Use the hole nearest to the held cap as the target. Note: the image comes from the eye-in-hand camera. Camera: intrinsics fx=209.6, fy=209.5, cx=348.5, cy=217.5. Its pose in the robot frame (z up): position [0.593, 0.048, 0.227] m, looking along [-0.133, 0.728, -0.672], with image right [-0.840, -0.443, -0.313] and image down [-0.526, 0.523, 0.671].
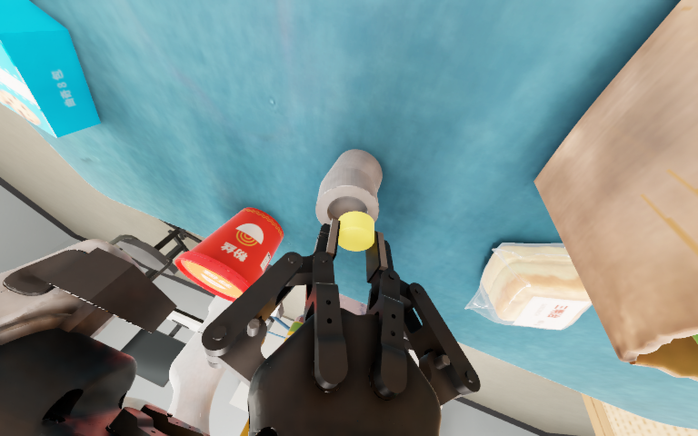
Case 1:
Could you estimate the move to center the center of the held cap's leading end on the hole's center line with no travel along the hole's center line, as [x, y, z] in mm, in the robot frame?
[5.3, 5.1, 2.4]
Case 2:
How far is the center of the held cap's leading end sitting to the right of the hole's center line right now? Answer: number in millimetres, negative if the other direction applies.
+7.5
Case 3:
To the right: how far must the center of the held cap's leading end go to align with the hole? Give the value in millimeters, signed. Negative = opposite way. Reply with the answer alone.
-7.5
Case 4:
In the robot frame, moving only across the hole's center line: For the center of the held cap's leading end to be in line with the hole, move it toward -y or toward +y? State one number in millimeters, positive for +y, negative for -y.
+5.1
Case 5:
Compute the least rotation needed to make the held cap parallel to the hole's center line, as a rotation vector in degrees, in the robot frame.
[6, -1, 1]
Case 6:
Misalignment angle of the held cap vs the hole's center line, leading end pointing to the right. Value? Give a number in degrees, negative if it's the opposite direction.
+3
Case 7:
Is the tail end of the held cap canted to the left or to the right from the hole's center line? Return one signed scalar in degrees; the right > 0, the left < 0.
-3
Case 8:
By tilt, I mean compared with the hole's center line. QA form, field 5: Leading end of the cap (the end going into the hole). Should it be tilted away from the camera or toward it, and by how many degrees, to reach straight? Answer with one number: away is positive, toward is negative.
5°
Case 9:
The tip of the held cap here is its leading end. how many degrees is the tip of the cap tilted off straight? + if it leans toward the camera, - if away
+5°
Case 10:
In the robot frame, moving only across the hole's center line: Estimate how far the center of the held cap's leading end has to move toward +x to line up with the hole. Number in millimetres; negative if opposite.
+5.3
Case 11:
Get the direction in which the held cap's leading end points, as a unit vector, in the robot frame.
[0.23, 0.09, -0.97]
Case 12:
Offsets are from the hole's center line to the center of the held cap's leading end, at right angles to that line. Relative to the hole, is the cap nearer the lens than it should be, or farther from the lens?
Nearer
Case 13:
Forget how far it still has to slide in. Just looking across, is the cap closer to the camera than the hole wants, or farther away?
closer
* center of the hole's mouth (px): (347, 212)
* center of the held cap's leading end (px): (355, 224)
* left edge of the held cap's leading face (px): (337, 223)
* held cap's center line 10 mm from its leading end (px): (355, 233)
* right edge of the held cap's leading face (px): (374, 225)
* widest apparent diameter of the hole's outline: 40 px
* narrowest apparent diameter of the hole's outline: 31 px
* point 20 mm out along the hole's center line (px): (347, 228)
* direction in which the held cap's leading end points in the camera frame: [0.07, -0.72, 0.69]
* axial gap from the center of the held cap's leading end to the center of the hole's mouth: 17.5 mm
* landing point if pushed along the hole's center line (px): (355, 211)
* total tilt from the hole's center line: 6°
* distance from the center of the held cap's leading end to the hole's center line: 7.7 mm
